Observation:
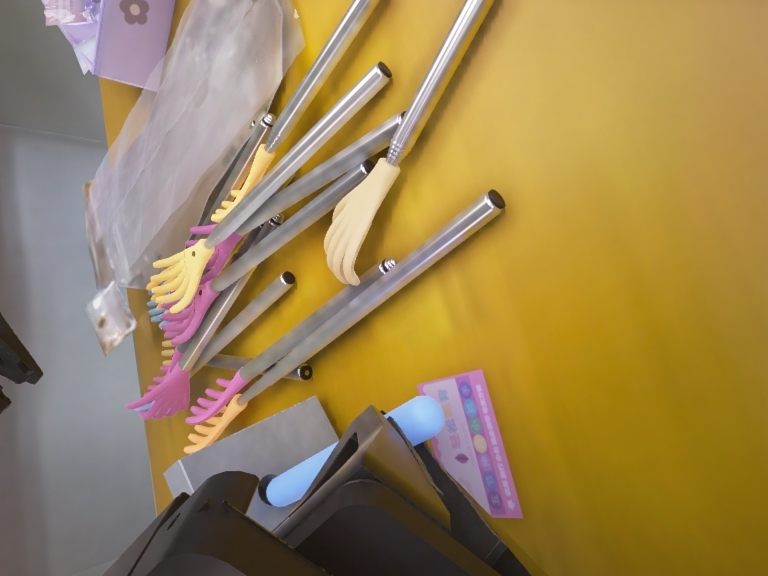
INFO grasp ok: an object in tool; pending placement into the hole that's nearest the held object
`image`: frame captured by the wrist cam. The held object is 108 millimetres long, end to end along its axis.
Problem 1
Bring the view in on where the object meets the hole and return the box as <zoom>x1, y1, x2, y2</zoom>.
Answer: <zoom>230, 450, 330, 550</zoom>
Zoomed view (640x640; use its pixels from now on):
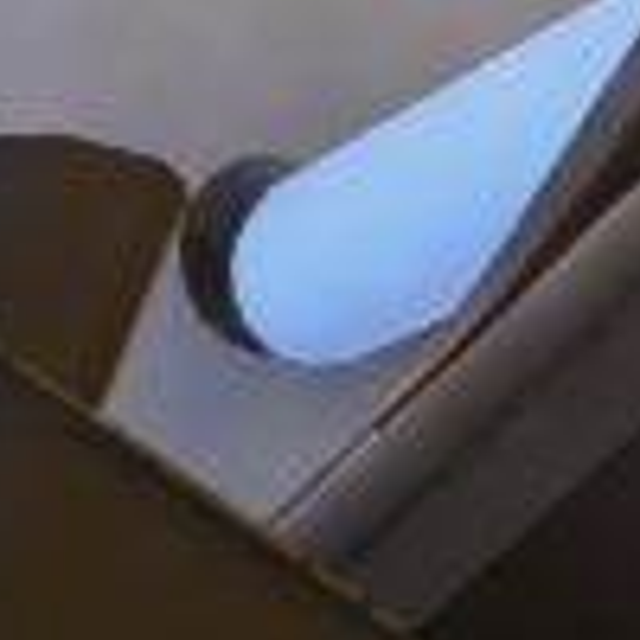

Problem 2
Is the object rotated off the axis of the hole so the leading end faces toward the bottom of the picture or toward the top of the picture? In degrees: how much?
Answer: up, 0.8°
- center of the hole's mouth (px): (268,252)
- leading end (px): (304,275)
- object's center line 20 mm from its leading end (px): (439,205)
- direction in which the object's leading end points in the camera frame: [-0.59, 0.51, 0.63]
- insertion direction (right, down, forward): [-0.59, 0.52, 0.62]
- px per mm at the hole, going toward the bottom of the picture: 14.6
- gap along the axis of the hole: 2.5 mm
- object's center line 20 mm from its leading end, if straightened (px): (440,199)
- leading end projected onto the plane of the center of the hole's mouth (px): (288,284)
